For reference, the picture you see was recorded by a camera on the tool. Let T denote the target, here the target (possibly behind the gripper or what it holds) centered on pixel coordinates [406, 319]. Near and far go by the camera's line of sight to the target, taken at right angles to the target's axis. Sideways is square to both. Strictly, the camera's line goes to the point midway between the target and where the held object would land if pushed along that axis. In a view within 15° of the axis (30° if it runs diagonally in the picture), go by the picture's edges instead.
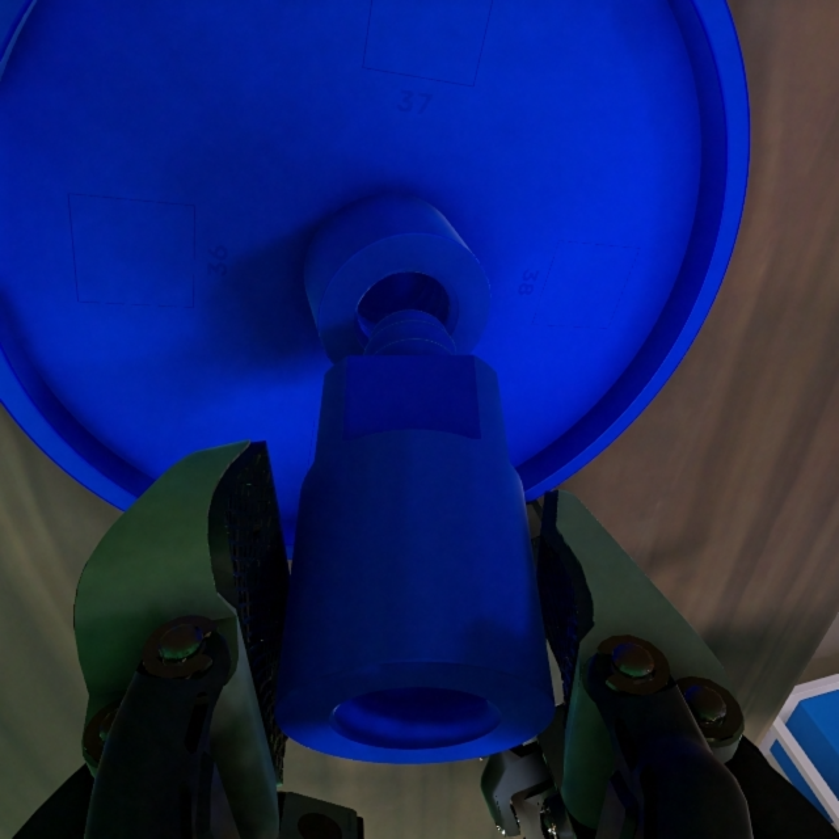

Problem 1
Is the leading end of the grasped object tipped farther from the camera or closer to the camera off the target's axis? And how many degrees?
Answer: closer, 3°

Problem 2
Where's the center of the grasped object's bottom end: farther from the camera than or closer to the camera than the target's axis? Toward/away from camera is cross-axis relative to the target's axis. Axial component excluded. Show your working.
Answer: Leading end at x=410, y=335, target at x=406, y=319
Gap along the axis ≈ 4.1 mm
Pushed straight in, it lands at x=405, y=326
Its miss has a component of 6.2 px farther from the camera
Scale that way ≈ 3.45 px/mm
Offset = 6.2 / 3.45 = 1.8 mm
Answer: farther

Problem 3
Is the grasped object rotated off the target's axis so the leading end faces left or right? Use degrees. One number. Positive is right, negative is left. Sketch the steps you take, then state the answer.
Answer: Leading end at x=410, y=335
50 mm back along its center line: x=412, y=504
If it were straight, that would be at x=476, y=470
The difference has a component of 74.0 px left
At about 5.26 px/mm, that's 74.0 / 5.26 = 14.1 mm
Its tail end leans asin(14.1 / 50) = 16° that way, so its leading end points right
Answer: 16

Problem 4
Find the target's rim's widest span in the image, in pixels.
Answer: 106 px

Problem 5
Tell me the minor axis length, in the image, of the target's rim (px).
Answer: 89 px

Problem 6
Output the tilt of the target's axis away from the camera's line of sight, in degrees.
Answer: 33°
